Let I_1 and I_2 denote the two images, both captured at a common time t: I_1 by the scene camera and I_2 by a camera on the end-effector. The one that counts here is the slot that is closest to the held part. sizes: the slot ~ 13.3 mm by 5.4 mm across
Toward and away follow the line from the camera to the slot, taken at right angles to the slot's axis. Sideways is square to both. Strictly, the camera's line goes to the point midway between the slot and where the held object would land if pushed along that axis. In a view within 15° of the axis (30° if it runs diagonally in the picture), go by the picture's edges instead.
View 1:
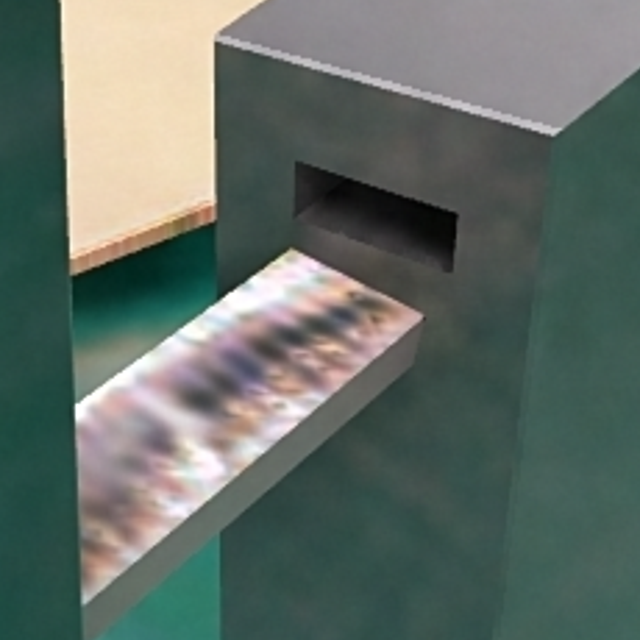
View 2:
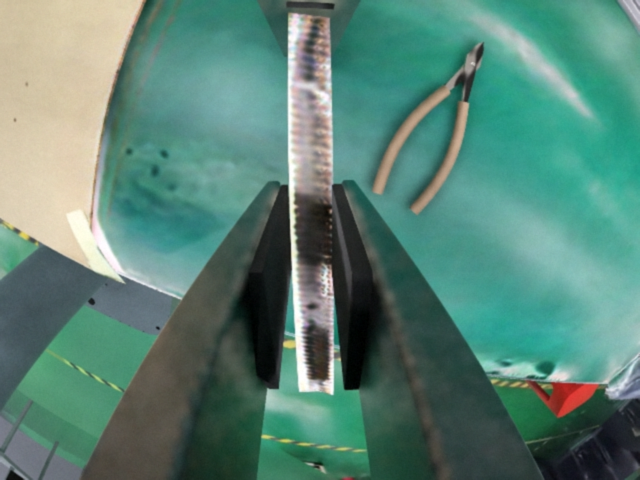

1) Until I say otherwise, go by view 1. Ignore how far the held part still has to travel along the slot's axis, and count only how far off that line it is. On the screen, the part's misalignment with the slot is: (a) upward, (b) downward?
(b) downward
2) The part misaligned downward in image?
Yes
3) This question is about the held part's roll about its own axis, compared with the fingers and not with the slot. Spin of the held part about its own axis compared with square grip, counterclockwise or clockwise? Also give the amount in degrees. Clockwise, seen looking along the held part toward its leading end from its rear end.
Clockwise, 6°
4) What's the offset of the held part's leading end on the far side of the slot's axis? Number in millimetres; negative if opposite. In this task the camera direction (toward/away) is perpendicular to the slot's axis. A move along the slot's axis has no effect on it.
6
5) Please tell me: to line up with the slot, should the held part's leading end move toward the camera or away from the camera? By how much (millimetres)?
Toward, 6 mm
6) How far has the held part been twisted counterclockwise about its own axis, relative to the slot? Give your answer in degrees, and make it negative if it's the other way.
-5
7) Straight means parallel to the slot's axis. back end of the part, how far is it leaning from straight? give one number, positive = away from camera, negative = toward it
-7°
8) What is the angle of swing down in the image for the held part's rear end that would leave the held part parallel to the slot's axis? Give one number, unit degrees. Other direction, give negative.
1
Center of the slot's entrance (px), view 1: x=371, y=216
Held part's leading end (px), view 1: x=356, y=301
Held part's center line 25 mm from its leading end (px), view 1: x=160, y=452
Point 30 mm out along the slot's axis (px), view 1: x=104, y=423
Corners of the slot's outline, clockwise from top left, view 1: x=294, y=160, x=458, y=213, x=453, y=274, x=293, y=218
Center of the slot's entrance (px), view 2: x=309, y=5
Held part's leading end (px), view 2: x=308, y=15
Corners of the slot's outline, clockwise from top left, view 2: x=284, y=1, x=335, y=3, x=333, y=9, x=286, y=7
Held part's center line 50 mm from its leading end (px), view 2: x=309, y=176
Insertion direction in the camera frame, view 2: [0.06, -0.90, -0.42]
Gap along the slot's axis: 1 mm
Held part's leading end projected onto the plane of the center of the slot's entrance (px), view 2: x=308, y=12
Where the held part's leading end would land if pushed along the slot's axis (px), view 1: x=364, y=295
